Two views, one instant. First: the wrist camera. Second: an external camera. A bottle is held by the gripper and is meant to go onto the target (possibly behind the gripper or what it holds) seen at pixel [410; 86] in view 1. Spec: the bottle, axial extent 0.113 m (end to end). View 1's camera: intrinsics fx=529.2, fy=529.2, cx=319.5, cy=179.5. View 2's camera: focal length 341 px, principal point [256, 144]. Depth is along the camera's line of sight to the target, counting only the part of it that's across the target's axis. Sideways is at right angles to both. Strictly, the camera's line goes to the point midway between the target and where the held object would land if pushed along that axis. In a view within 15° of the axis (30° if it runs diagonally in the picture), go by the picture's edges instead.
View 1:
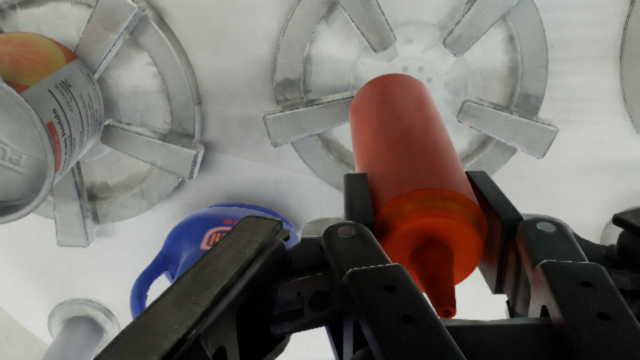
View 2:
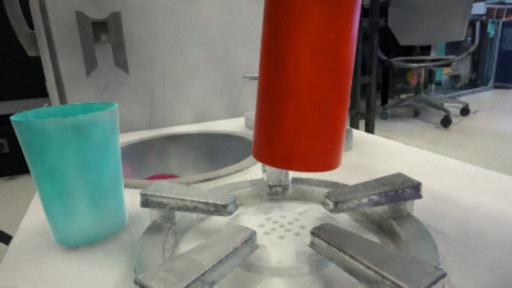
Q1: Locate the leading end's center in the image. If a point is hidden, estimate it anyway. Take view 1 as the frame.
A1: [391, 112]
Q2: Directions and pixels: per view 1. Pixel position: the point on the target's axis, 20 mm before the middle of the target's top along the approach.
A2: [417, 97]
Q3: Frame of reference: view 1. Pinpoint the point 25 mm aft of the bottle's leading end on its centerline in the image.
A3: [399, 140]
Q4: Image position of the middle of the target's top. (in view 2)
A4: [280, 225]
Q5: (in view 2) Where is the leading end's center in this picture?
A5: [295, 159]
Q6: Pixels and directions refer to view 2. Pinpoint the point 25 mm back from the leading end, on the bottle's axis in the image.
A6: [302, 97]
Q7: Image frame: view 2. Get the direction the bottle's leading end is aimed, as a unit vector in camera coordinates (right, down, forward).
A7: [-0.08, 0.97, 0.22]
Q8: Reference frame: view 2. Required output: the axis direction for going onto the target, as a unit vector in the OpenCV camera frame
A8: [0.05, 0.96, 0.28]
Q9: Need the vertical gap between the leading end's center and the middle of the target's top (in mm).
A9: 35 mm
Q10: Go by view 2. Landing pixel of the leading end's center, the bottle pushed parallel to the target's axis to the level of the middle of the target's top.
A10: [297, 238]
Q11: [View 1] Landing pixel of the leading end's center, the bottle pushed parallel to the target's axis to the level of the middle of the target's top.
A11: [383, 91]
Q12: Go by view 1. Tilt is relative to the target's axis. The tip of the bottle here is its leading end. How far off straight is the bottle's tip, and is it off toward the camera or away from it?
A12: 8°, toward the camera
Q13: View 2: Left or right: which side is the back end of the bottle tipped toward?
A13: Right
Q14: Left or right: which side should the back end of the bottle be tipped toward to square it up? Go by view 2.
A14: Left
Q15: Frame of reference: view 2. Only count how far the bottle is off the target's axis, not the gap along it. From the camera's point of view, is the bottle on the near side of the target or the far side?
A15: The near side.
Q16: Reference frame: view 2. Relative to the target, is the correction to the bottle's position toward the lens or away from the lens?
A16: Away from the lens
